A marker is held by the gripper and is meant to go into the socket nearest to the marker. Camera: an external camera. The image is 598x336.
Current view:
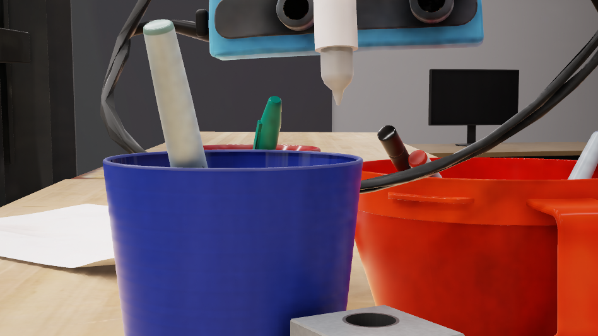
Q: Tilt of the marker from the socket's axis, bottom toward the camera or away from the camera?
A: Toward
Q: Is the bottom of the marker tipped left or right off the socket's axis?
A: Right
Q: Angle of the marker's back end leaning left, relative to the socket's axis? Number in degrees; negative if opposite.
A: 3
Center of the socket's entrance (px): (370, 319)
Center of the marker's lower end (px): (338, 105)
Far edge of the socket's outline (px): (370, 313)
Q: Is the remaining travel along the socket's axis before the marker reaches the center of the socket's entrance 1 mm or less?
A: No
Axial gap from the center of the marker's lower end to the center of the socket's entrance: 58.9 mm
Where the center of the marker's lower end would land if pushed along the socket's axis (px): (336, 320)
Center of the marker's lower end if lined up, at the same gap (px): (373, 105)
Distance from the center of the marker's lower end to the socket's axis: 9.5 mm
